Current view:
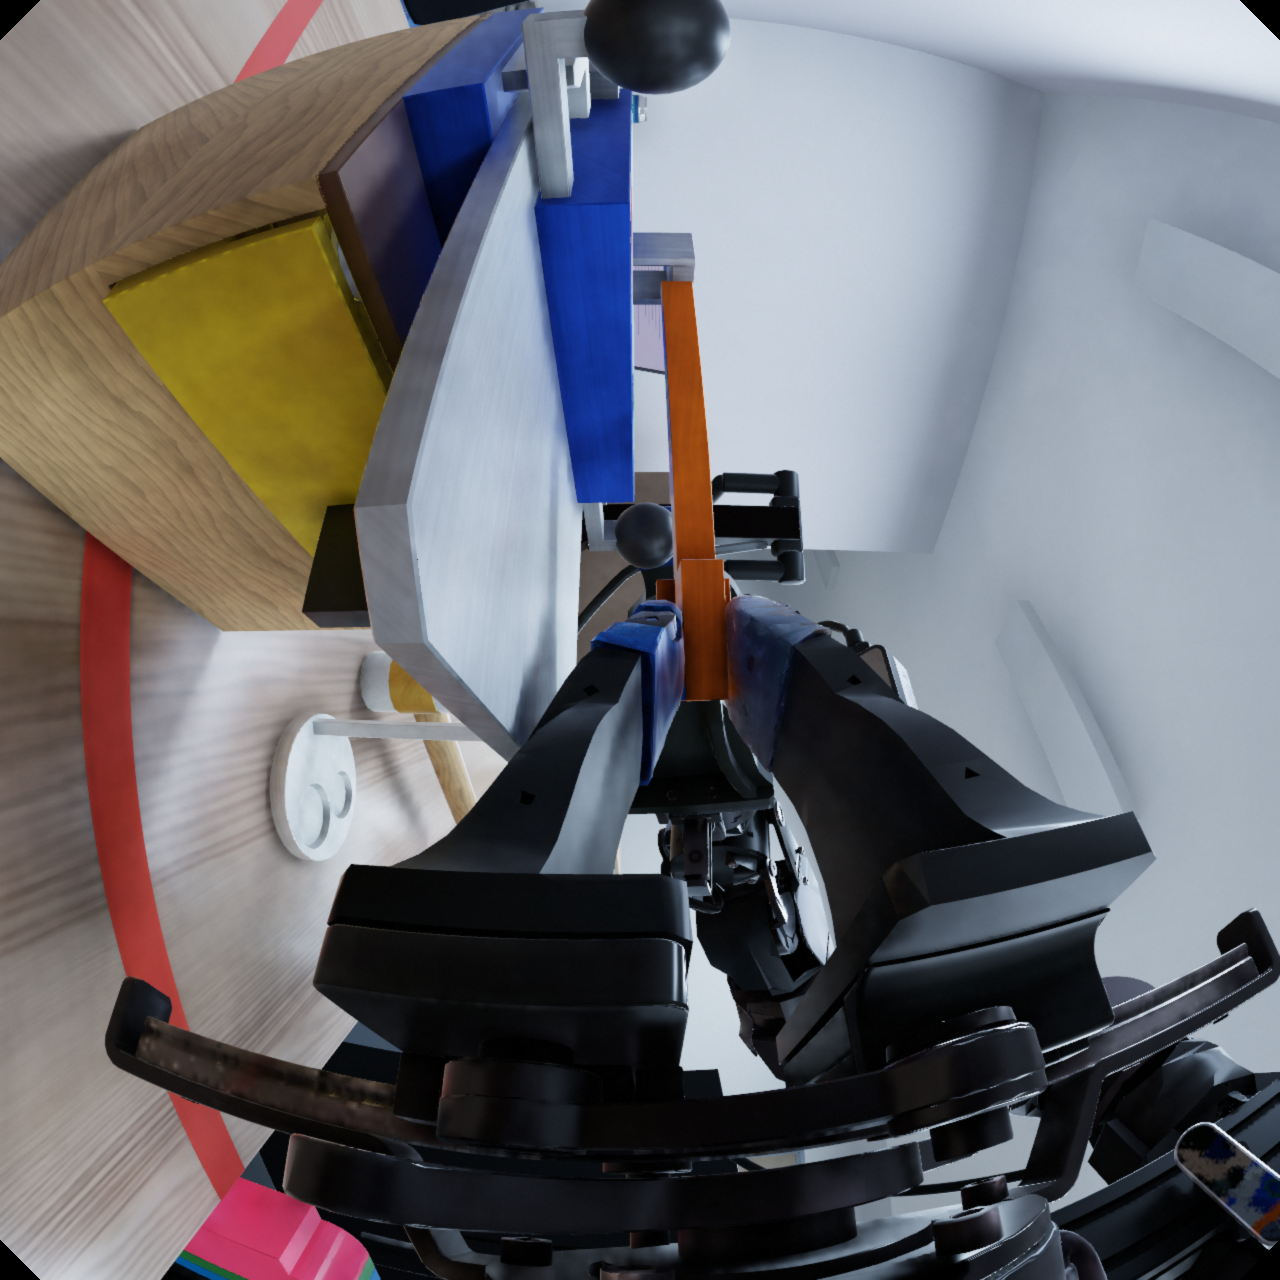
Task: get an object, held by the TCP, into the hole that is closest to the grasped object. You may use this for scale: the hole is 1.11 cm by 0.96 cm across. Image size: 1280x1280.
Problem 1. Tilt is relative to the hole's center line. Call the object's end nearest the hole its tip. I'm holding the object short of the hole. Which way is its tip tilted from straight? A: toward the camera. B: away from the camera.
A

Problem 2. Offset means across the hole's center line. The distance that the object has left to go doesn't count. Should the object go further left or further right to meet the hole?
left

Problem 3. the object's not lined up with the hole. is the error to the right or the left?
to the right

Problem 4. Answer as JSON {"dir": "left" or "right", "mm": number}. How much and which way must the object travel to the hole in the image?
{"dir": "left", "mm": 7}
